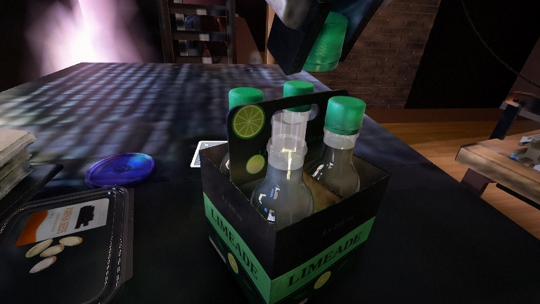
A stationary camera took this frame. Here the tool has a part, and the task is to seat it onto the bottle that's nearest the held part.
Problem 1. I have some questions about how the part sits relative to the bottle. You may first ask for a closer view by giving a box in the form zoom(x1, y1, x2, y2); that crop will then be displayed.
zoom(240, 0, 380, 140)
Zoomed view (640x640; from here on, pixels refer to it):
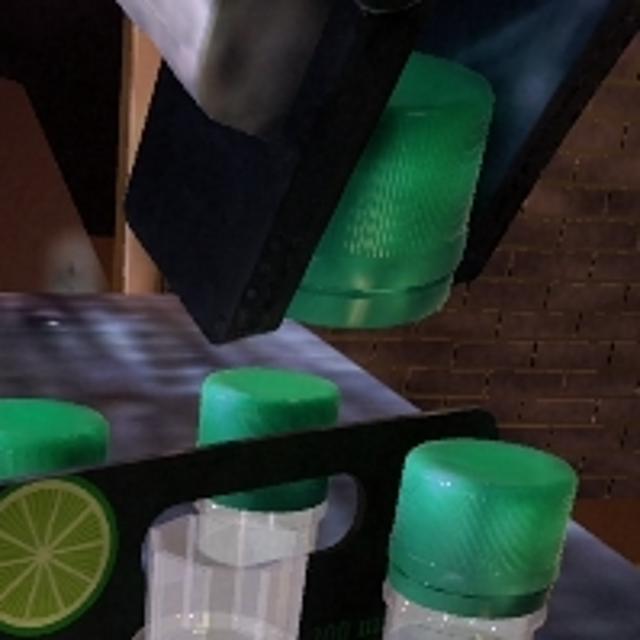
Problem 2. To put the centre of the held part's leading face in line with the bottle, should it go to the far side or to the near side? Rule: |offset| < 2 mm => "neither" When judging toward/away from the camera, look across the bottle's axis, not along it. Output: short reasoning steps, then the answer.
Leading end at [333, 279], bottle at [227, 541]
Gap along the axis ≈ 33.4 mm
Pushed straight on, it lands at [299, 558]
Its miss has a component of 9.8 px to the near side
Scale that way ≈ 2.95 px/mm
Offset = 9.8 / 2.95 = 3.3 mm
Answer: far side
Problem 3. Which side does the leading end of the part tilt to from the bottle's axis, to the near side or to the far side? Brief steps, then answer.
If it were straight, the part would be seen about 81° from end-on
It's seen about 68° from end-on
Its back end leans 81 - 68 = 13° to the near side, so its leading end points to the far side
Answer: far side
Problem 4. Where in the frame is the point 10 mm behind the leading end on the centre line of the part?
[348, 185]
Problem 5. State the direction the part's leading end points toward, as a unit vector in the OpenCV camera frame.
[-0.04, 0.73, 0.68]
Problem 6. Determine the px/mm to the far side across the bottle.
2.9
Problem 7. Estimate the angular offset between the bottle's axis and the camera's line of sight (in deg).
68
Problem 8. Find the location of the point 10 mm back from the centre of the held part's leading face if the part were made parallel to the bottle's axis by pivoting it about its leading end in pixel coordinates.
[345, 181]
